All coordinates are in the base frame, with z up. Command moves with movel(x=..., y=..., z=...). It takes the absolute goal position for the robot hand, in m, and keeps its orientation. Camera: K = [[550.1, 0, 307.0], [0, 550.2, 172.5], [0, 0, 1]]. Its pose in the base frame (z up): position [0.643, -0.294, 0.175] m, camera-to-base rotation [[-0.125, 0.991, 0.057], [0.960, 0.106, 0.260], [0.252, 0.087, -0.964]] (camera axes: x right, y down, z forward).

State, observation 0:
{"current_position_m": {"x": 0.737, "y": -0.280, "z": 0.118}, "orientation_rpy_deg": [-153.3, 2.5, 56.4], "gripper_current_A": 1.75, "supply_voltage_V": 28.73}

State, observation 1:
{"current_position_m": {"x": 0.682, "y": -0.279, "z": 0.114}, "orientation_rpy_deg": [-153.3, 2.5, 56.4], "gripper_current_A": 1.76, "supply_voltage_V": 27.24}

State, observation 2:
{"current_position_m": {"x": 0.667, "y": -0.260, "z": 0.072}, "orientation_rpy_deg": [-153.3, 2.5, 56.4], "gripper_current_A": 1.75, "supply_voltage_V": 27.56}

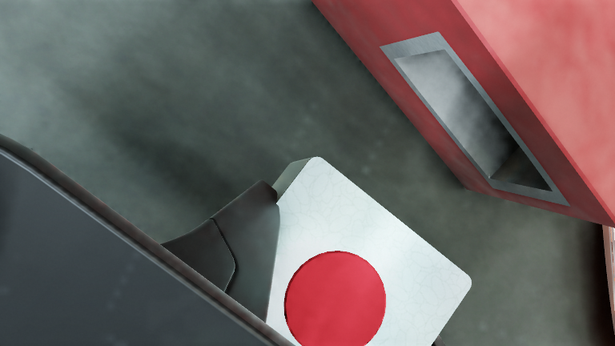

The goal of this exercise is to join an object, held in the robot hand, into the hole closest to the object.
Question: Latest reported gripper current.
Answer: 1.75 A
